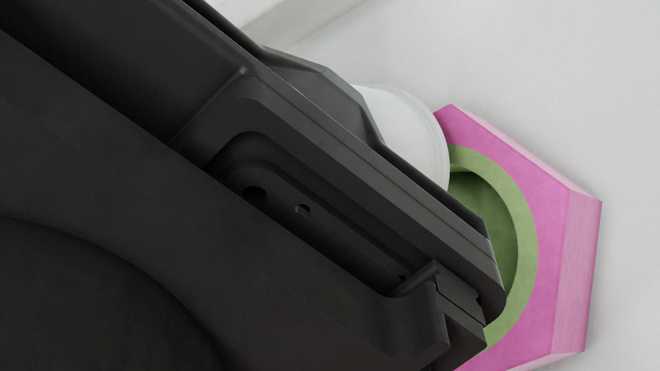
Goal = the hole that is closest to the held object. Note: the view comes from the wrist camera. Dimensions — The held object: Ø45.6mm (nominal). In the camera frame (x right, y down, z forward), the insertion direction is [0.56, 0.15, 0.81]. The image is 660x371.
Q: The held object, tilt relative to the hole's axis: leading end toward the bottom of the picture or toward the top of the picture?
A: Up
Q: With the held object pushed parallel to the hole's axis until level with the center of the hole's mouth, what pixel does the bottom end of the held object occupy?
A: (385, 175)
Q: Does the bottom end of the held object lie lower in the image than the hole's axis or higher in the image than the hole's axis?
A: Higher
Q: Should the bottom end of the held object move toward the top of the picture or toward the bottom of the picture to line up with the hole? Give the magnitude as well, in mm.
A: Down, 17.2 mm
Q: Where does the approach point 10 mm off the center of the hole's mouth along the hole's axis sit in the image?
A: (412, 249)
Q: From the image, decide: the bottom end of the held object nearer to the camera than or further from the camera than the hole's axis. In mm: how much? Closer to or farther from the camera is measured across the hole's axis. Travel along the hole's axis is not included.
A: Further, 17.7 mm
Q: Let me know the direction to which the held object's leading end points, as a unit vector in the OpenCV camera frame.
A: [0.57, 0.08, 0.82]
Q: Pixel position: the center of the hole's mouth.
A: (430, 251)
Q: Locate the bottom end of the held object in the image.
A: (370, 171)
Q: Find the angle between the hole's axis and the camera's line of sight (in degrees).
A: 26 degrees
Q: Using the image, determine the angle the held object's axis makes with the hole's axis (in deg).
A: 4 degrees
